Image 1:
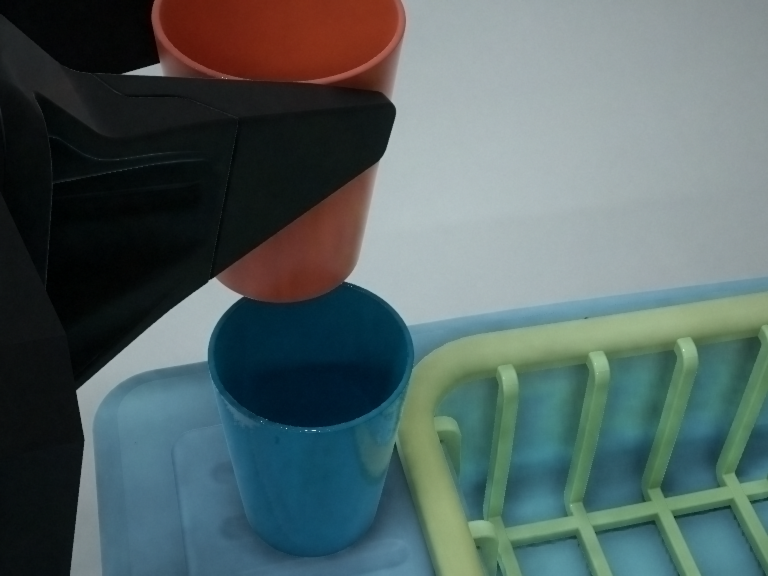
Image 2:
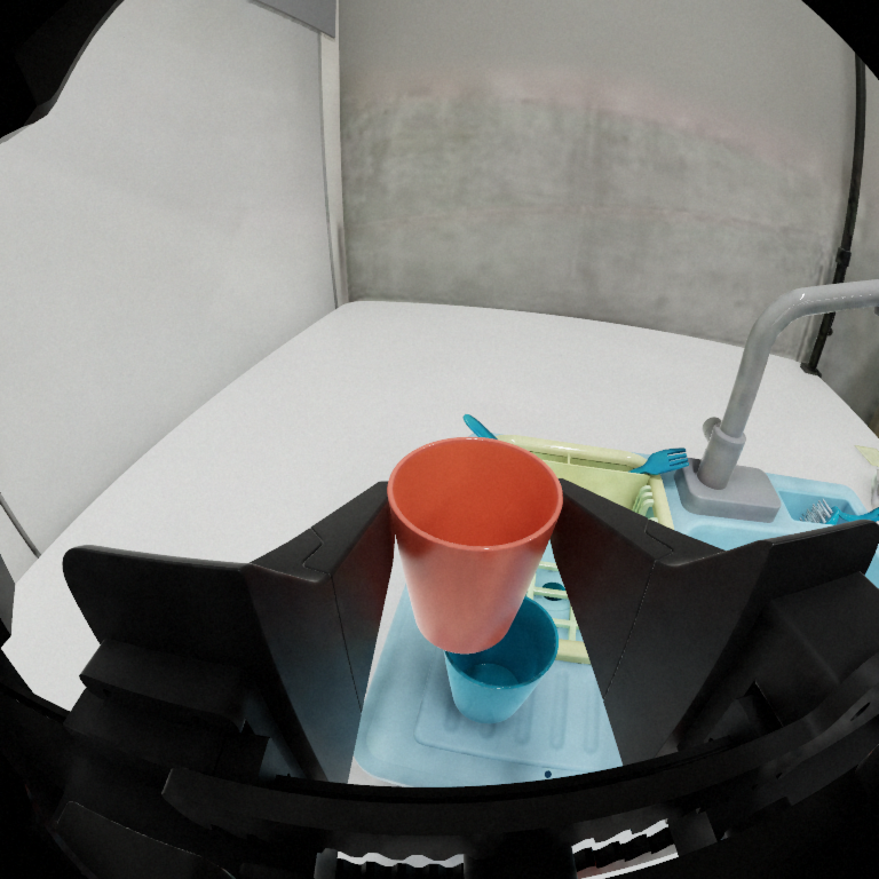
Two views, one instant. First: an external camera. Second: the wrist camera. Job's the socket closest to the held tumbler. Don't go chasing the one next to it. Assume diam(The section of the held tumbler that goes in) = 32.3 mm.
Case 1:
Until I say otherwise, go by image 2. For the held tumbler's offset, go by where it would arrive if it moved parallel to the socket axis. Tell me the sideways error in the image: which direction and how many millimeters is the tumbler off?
Left, 13.5 mm
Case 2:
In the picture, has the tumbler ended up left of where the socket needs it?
Yes
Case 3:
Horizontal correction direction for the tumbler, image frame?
right
